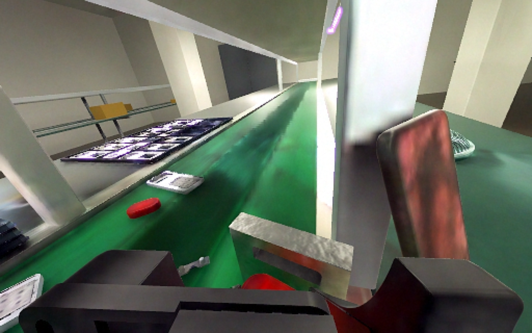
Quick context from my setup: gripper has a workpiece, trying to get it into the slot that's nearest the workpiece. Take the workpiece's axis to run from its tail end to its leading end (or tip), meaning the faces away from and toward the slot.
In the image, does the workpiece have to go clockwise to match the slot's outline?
No.

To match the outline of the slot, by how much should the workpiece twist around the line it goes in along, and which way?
Anticlockwise, 7.9°.

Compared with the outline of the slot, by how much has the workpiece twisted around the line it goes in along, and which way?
Clockwise, 7.9°.

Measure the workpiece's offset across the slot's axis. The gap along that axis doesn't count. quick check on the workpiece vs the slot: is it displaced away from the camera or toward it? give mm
away from the camera, 12.2 mm

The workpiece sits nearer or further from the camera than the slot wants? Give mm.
Further, 12.2 mm.

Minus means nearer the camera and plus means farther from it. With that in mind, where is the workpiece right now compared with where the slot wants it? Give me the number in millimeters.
+12.2 mm

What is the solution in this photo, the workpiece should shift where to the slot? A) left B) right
A
